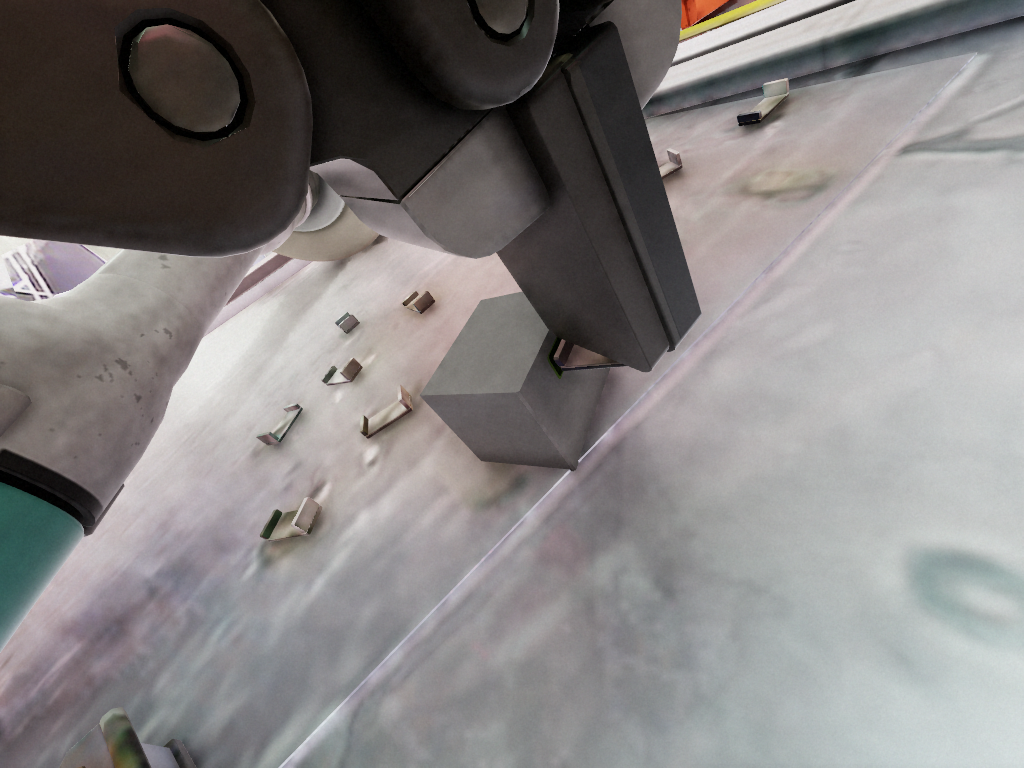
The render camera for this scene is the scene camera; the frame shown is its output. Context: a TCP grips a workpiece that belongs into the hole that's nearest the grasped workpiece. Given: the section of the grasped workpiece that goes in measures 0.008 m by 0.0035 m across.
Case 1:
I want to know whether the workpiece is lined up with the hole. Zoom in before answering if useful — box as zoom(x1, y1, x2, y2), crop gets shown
zoom(510, 290, 620, 400)
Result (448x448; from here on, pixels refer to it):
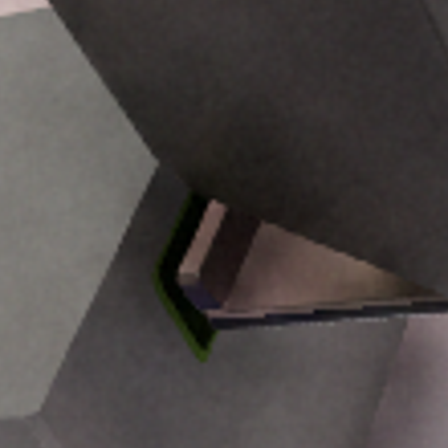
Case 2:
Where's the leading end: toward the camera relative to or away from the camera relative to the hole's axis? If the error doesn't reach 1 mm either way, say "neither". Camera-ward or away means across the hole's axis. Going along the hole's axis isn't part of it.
Toward
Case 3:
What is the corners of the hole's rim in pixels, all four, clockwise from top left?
(224, 126), (268, 205), (204, 354), (155, 275)
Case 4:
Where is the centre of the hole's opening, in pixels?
(214, 239)
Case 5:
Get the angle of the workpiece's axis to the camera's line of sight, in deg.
55
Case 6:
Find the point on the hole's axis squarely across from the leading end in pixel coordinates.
(263, 234)
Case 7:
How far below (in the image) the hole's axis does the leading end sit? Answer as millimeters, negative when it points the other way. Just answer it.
0.0
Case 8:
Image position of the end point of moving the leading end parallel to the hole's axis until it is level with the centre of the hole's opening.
(174, 244)
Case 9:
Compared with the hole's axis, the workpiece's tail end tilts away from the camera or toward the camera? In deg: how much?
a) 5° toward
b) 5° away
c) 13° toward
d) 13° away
a
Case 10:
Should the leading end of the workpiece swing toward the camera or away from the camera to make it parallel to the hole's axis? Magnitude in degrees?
5° toward
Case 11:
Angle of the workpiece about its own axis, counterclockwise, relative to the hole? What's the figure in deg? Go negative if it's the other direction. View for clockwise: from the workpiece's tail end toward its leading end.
3
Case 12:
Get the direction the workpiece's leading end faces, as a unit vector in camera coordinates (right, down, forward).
[-0.73, 0.04, 0.68]
